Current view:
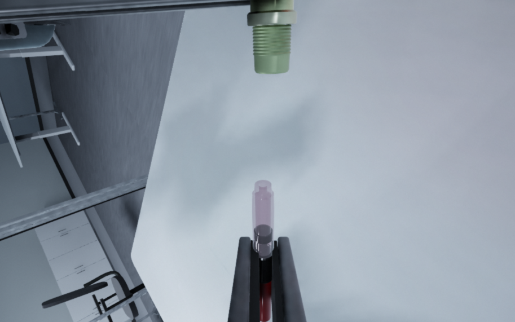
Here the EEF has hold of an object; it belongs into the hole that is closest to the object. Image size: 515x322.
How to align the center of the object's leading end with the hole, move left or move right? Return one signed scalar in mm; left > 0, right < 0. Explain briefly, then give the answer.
Leading end at (263, 184), hole at (271, 71)
Gap along the axis ≈ 34.9 mm
Pushed straight in, it lands at (261, 68)
Its miss has a component of 10.3 px left
Scale that way ≈ 3.93 px/mm
Offset = 10.3 / 3.93 = 2.6 mm
Answer: -2.6
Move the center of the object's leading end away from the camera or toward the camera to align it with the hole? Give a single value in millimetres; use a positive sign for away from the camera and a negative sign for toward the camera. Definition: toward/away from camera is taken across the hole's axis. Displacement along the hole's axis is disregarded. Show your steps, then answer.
Leading end at (263, 184), hole at (271, 71)
Gap along the axis ≈ 34.9 mm
Pushed straight in, it lands at (261, 68)
Its miss has a component of 3.3 px away from the camera
Scale that way ≈ 0.49 px/mm
Offset = 3.3 / 0.49 = 6.7 mm
Answer: -6.7
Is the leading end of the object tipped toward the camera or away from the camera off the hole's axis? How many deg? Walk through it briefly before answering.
Leading end at (263, 184)
50 mm back along its center line: (263, 285)
If it were straight, that would be at (264, 297)
The difference has a component of 11.3 px away from the camera
At about 1.99 px/mm, that's 11.3 / 1.99 = 5.7 mm
Its rear end leans asin(5.7 / 50) = 7° that way, so its leading end points toward the camera
Answer: toward, 7 deg
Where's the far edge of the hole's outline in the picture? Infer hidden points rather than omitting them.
(271, 70)
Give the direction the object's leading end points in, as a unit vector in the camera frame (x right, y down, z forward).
[-0.05, -0.84, -0.53]
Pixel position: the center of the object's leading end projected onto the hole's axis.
(271, 195)
